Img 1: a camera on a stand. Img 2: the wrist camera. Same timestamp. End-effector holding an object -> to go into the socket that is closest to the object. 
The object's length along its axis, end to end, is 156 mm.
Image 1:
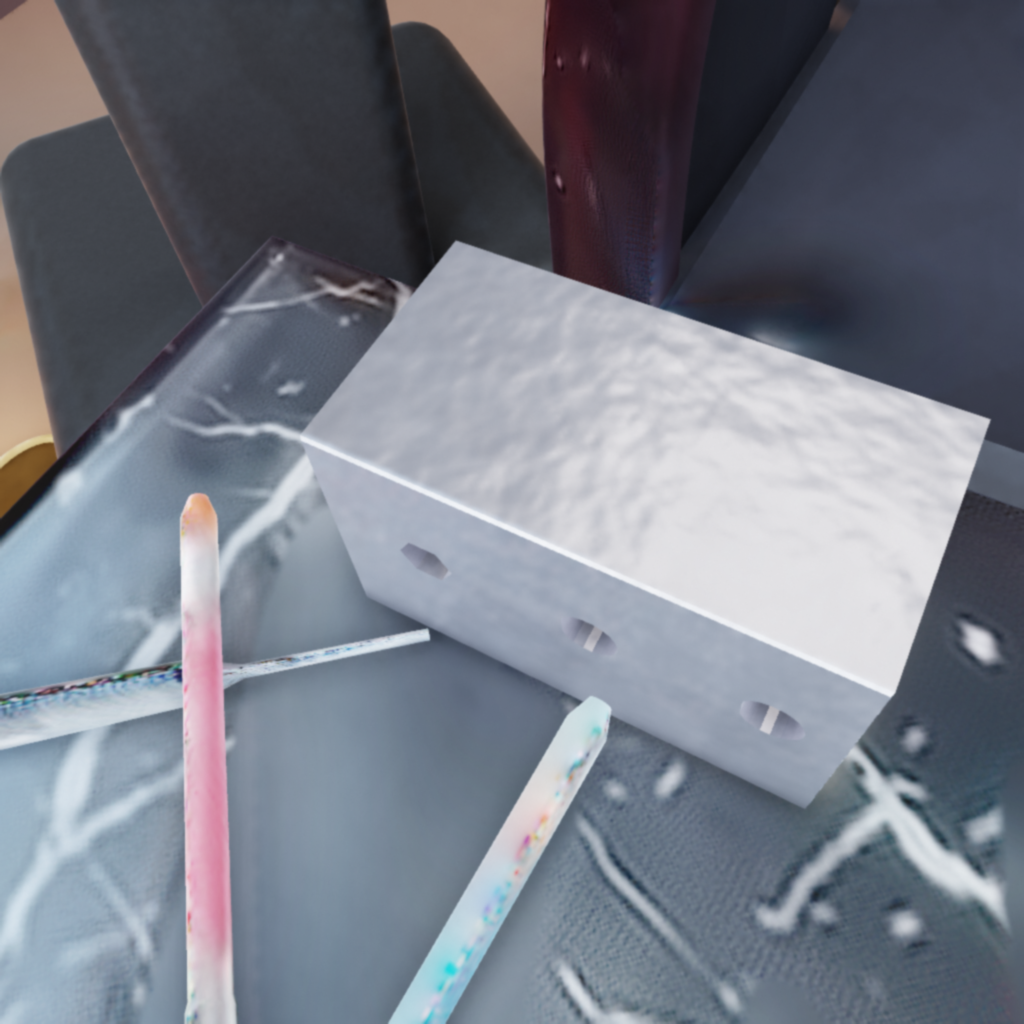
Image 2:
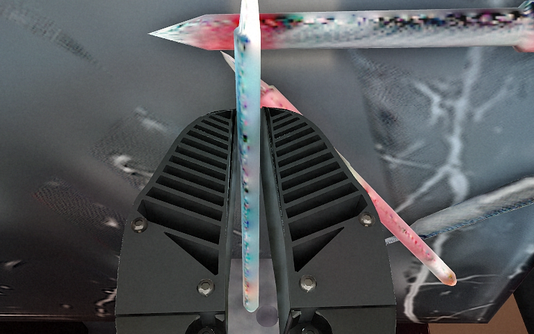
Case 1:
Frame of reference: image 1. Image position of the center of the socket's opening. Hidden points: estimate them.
x=587, y=636
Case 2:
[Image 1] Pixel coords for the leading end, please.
x=600, y=703
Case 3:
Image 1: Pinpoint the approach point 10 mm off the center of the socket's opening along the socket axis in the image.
x=560, y=686
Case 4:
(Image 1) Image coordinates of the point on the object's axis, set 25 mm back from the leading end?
x=519, y=843
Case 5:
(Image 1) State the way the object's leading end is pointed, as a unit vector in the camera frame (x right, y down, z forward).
[0.52, -0.77, 0.36]
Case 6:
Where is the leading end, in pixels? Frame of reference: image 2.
x=251, y=308
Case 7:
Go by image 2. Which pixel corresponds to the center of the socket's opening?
x=267, y=316
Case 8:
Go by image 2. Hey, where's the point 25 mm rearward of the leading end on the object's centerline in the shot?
x=251, y=278
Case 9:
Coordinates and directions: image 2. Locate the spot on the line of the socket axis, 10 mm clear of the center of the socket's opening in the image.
x=266, y=307
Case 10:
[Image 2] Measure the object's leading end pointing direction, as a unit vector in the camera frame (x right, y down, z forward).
[-0.02, 0.72, 0.69]
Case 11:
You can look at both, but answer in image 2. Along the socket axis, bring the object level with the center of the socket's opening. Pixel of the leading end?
x=252, y=317
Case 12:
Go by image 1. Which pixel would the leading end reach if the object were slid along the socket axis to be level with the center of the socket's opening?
x=626, y=653
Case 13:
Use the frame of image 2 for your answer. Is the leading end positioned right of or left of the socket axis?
left
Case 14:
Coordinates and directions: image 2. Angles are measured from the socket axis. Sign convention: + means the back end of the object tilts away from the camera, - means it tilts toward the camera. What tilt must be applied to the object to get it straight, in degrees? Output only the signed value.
-4
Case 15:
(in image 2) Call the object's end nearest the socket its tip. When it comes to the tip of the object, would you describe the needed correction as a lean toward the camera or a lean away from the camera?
Away
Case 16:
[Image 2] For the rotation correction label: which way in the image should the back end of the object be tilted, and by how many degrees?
Left, 4°
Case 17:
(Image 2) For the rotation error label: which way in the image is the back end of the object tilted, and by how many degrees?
Right, 4°
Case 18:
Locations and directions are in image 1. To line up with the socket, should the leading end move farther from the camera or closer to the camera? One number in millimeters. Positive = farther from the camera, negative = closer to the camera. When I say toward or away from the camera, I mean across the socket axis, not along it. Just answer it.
1.6
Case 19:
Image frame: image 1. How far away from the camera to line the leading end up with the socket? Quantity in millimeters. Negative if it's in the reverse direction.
1.6
